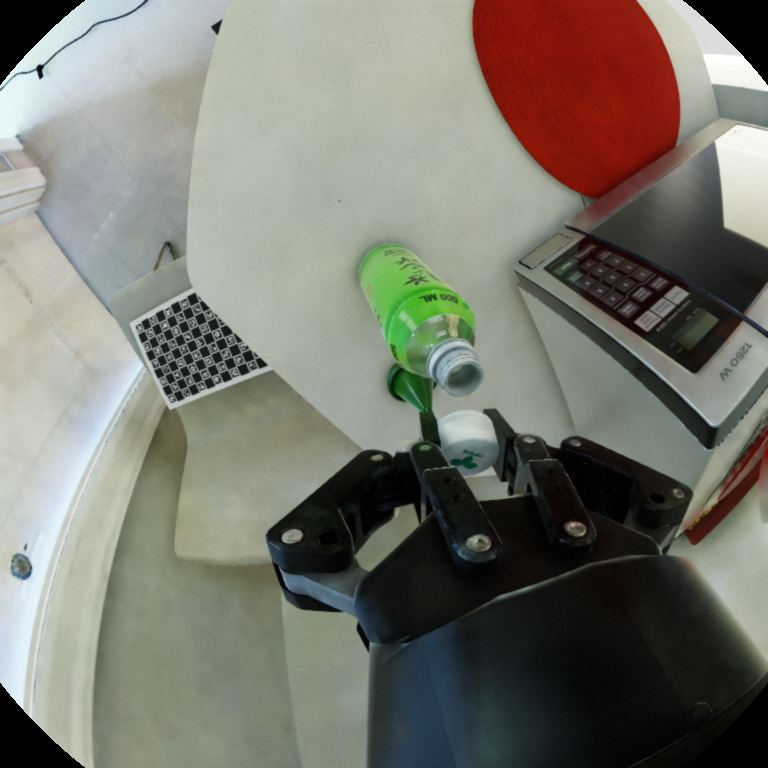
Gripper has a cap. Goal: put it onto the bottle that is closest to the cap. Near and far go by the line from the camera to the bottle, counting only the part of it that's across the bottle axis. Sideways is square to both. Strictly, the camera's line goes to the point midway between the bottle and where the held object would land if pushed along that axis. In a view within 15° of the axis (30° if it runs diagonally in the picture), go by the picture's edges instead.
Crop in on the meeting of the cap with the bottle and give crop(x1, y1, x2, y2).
crop(360, 340, 510, 490)
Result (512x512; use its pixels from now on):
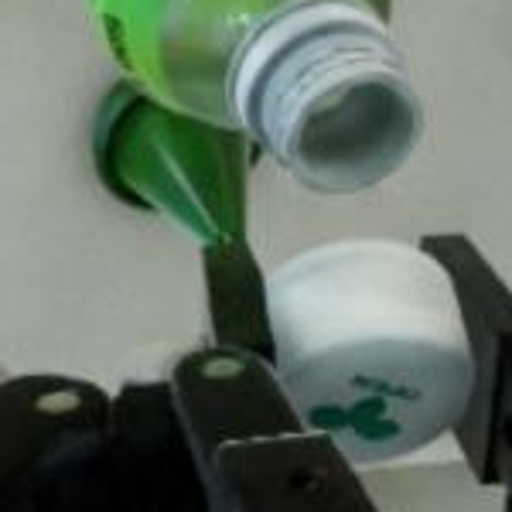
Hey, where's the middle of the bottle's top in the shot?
[356, 136]
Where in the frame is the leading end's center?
[350, 310]
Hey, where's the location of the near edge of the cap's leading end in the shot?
[309, 245]
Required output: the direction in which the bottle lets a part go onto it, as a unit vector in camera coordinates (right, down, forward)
[-0.20, -0.58, 0.79]
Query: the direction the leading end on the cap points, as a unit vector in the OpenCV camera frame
[0.01, -0.64, 0.76]
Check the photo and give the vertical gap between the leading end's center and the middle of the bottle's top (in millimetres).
37.0
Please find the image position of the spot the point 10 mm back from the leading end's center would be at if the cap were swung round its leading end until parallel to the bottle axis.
[376, 360]
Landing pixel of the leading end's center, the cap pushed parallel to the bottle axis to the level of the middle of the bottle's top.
[266, 155]
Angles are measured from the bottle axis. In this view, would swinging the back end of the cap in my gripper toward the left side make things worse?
Yes
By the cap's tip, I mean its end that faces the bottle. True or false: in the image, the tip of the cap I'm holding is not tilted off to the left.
True
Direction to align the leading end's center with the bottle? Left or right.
right
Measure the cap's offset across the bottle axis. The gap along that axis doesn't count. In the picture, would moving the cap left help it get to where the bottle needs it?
No
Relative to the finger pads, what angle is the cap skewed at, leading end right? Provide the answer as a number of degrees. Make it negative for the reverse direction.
0.5
